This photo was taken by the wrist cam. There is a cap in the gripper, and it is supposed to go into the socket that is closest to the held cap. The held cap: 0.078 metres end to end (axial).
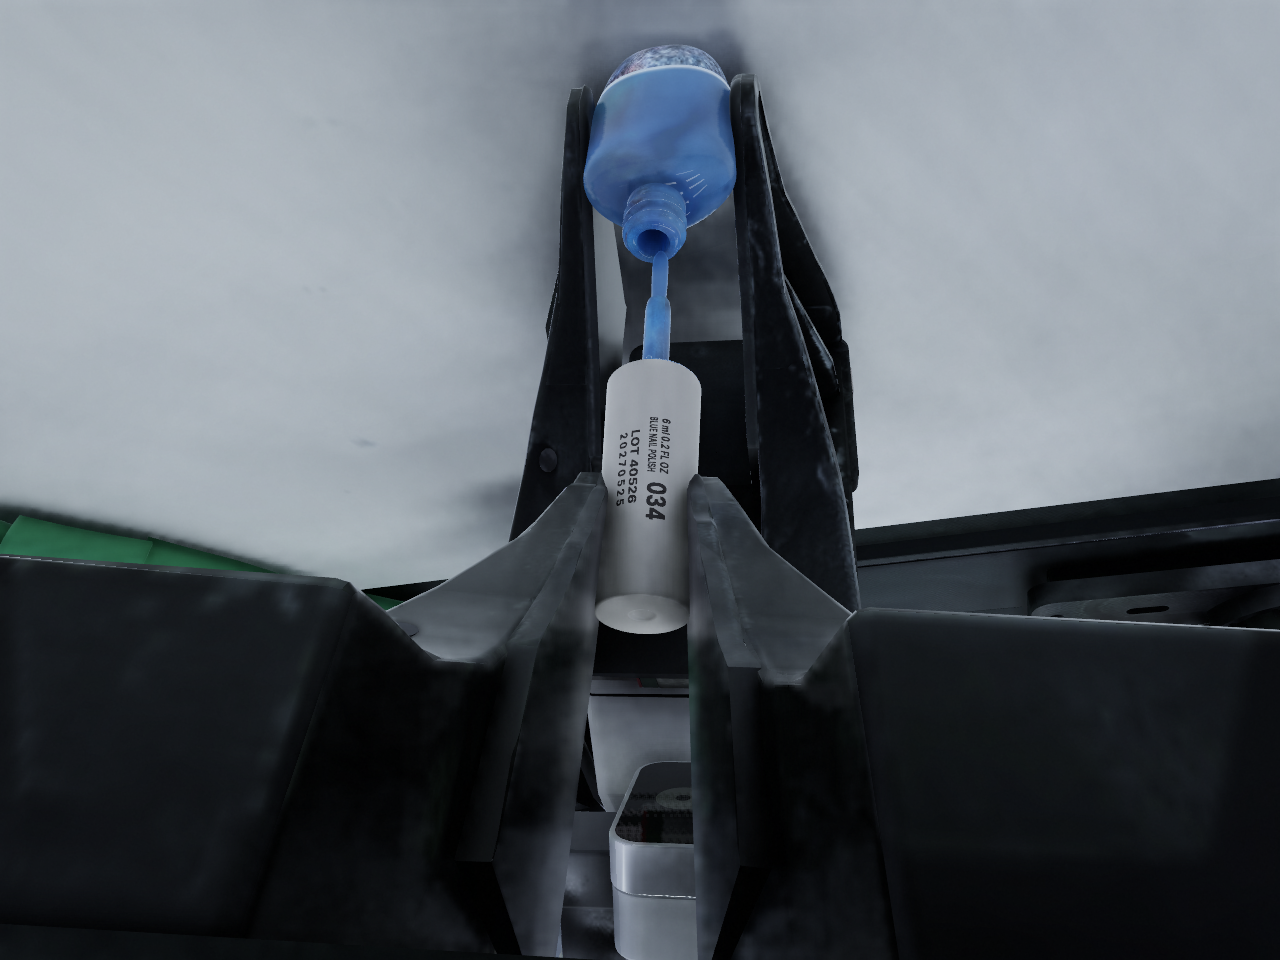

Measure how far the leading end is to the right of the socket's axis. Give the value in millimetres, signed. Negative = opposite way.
1.7
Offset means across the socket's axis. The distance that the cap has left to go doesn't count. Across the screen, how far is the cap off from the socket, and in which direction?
1.7 mm to the right
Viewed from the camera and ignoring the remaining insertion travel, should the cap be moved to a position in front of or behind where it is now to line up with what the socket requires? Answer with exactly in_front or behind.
in_front
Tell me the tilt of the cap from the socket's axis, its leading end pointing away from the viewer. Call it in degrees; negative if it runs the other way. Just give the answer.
-1
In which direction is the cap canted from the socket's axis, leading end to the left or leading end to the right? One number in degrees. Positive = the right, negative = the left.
-1
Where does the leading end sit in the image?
[661, 253]
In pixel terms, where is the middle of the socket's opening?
[653, 242]
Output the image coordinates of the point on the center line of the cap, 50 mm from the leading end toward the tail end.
[650, 462]
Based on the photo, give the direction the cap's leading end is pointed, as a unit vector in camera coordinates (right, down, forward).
[0.05, -0.84, 0.54]
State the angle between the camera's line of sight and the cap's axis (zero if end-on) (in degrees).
43 degrees
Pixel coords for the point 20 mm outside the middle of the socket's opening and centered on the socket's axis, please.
[647, 317]
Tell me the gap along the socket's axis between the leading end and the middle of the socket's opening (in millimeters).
0.2 mm
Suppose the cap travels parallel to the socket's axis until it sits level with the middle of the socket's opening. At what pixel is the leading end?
[661, 252]
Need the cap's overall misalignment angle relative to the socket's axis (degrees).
1 degree
